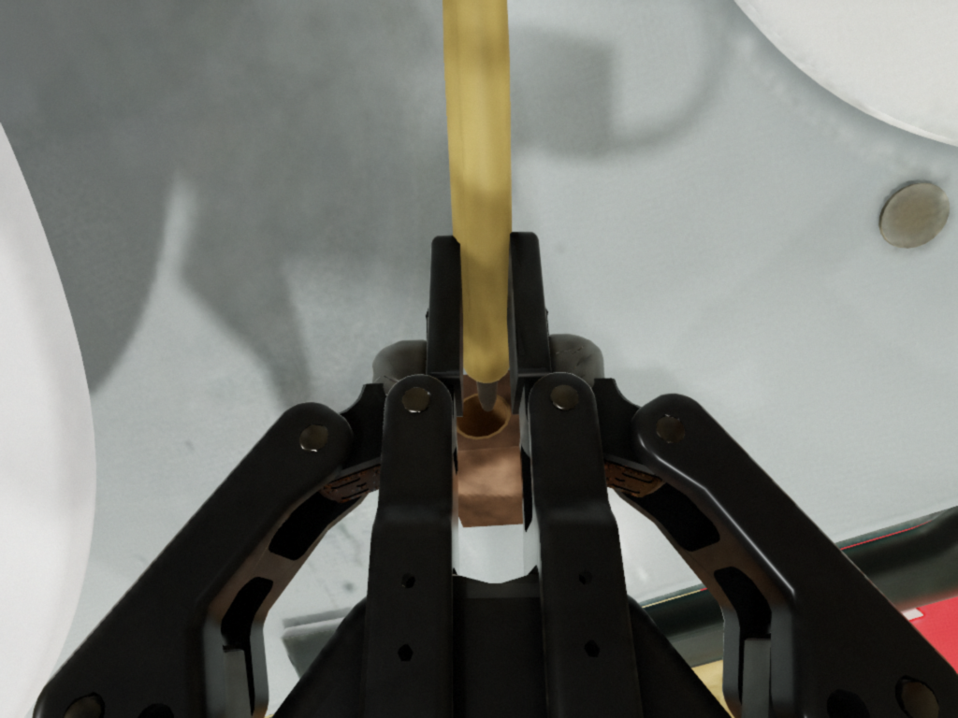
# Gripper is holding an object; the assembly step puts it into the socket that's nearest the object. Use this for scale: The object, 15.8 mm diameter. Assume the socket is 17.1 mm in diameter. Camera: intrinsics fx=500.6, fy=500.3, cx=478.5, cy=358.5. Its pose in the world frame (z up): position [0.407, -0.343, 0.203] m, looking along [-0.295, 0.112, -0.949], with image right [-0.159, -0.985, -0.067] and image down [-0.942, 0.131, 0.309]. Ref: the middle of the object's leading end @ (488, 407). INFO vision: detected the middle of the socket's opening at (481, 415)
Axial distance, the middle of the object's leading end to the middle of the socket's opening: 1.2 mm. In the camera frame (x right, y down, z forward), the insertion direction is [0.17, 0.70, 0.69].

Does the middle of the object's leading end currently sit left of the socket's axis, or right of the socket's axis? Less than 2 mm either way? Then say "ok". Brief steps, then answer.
Leading end at (488, 407), socket at (481, 415)
Gap along the axis ≈ 1.2 mm
Pushed straight in, it lands at (488, 409)
Its miss has a component of 8.4 px right
Scale that way ≈ 3.11 px/mm
Offset = 8.4 / 3.11 = 2.7 mm
Answer: Right

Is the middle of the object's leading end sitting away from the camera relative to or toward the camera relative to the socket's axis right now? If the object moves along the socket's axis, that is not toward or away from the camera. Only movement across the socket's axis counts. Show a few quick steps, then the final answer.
Leading end at (488, 407), socket at (481, 415)
Gap along the axis ≈ 1.2 mm
Pushed straight in, it lands at (488, 409)
Its miss has a component of 3.1 px away from the camera
Scale that way ≈ 2.39 px/mm
Offset = 3.1 / 2.39 = 1.3 mm
Answer: Away

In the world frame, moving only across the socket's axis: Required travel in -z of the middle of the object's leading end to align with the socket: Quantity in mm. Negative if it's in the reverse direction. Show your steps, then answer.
Move right ≈ -2.7 mm, along [0.08, -0.98, -0.16]
Move away from the camera ≈ -1.3 mm, along [0.45, 0.18, -0.88]
z: -2.7 × -0.16 + -1.3 × -0.88 = 1.6 mm
Answer: -1.6

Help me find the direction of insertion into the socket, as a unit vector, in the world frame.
[-0.89, 0.00, -0.46]

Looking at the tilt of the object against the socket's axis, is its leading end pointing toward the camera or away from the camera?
Away

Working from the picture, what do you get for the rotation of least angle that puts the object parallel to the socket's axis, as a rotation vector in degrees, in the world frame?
[-4, 0, 7]

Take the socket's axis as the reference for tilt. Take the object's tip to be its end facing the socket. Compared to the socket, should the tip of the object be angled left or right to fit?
Right.

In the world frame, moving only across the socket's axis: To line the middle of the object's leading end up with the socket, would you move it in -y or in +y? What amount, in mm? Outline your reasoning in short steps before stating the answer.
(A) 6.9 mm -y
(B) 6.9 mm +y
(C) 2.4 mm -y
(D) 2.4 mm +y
Move right ≈ -2.7 mm, along [0.08, -0.98, -0.16]
Move away from the camera ≈ -1.3 mm, along [0.45, 0.18, -0.88]
y: -2.7 × -0.98 + -1.3 × 0.18 = 2.4 mm
Answer: D

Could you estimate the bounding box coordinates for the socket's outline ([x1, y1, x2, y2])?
[455, 394, 507, 437]

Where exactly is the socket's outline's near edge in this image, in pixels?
(486, 435)

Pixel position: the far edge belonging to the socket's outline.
(476, 395)

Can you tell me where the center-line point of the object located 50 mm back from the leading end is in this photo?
(483, 280)

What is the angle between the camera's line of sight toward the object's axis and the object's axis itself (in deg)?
39°

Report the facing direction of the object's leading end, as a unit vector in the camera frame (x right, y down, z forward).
[0.03, 0.70, 0.71]

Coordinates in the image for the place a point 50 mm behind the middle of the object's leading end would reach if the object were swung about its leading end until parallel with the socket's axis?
(456, 282)
